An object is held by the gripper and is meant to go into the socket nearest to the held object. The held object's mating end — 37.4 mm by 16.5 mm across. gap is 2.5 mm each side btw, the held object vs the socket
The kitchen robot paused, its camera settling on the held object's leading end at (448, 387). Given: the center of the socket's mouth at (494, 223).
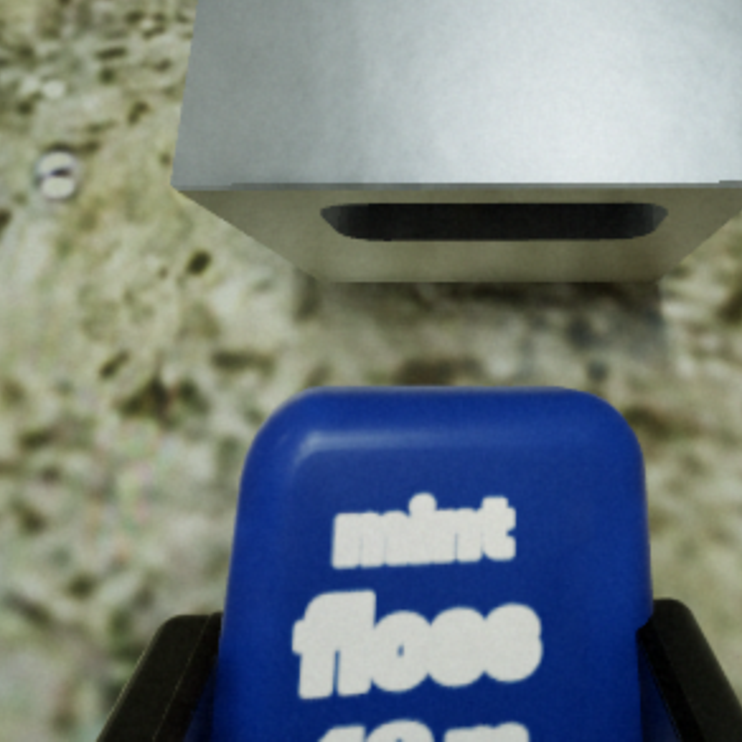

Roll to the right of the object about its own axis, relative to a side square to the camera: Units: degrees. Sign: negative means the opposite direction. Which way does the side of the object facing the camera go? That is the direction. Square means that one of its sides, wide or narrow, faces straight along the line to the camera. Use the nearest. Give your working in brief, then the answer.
Across its leading end, its midline runs from (282, 388) to (599, 387)
Square to the camera, that would run from (285, 386) to (607, 389)
So it's rolled about 10° to the right
=> 10

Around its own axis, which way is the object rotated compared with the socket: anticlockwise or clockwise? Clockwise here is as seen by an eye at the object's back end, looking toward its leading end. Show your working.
Across its leading end, its midline runs from (282, 388) to (599, 387)
Matched to the socket, that would run from (288, 385) to (609, 390)
So it's rolled about 14° clockwise
=> Clockwise

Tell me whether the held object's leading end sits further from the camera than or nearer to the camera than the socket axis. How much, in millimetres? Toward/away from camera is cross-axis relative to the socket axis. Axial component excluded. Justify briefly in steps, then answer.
Leading end at (448, 387), socket at (494, 223)
Gap along the axis ≈ 20.2 mm
Pushed straight in, it lands at (452, 186)
Its miss has a component of 37.1 px nearer to the camera
Scale that way ≈ 2.08 px/mm
Offset = 37.1 / 2.08 = 17.8 mm
=> Nearer, 17.8 mm

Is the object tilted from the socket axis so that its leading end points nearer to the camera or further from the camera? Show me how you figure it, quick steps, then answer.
If it were straight, the object would be seen about 89° from end-on
It's seen about 93° from end-on
Its back end leans 93 - 89 = 4° further from the camera, so its leading end points nearer to the camera
=> Nearer

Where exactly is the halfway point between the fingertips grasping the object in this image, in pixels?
(431, 700)

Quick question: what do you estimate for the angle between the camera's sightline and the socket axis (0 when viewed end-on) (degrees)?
77°

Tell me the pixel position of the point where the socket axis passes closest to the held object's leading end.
(494, 390)

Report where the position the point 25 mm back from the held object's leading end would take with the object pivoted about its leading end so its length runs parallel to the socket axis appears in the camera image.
(442, 696)
